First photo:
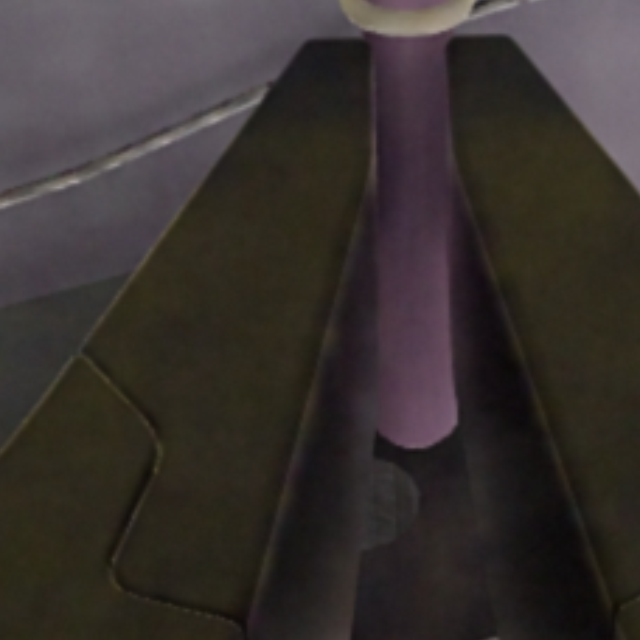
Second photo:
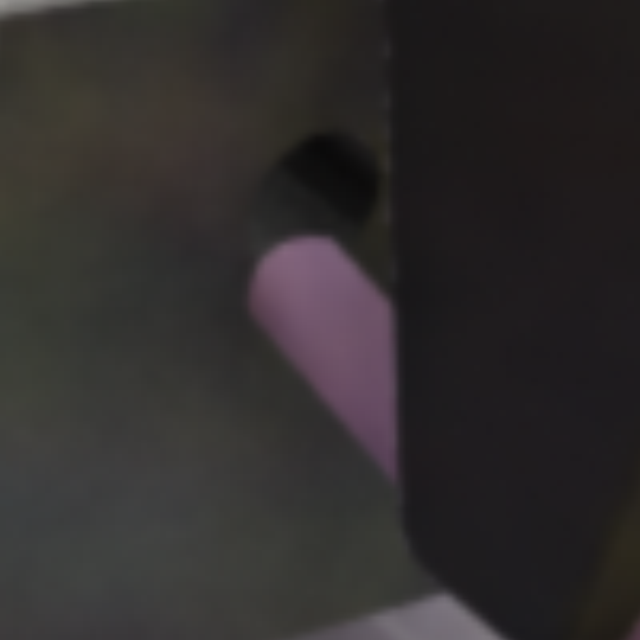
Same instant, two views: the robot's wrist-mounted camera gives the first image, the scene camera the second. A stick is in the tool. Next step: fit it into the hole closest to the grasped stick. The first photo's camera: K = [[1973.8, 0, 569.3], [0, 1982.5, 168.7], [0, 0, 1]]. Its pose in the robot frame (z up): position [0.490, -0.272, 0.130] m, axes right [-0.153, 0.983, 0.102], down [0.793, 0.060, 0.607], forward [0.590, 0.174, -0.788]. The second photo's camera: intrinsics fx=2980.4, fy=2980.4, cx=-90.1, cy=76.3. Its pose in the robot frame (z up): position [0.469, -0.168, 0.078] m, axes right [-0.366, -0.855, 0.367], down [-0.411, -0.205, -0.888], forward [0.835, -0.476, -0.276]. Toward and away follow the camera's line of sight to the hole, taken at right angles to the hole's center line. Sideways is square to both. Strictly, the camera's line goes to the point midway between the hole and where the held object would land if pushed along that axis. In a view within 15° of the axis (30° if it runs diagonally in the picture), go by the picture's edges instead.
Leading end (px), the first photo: (415, 429)
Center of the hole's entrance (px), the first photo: (356, 502)
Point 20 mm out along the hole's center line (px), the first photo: (341, 276)
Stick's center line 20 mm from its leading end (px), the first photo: (410, 173)
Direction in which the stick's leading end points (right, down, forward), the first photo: [-0.02, 0.86, 0.51]
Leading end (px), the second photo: (287, 272)
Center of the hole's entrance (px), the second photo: (314, 203)
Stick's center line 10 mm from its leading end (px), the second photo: (393, 392)
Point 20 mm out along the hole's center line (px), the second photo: (560, 401)
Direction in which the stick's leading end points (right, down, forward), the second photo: [-0.42, -0.53, 0.74]
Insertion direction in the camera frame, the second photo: [-0.48, -0.43, 0.76]
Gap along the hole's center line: 4.4 mm
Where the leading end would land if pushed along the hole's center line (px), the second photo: (238, 231)
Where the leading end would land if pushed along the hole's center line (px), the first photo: (417, 474)
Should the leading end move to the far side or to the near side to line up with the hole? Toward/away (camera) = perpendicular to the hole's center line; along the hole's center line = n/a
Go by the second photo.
Far side
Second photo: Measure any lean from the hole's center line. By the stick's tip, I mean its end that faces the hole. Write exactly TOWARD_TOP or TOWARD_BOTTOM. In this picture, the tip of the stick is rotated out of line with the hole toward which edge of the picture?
TOWARD_TOP
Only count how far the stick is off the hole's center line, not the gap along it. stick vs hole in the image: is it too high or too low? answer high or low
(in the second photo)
low
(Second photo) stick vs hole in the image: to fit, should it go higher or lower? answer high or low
high
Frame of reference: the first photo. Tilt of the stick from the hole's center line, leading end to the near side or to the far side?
Near side
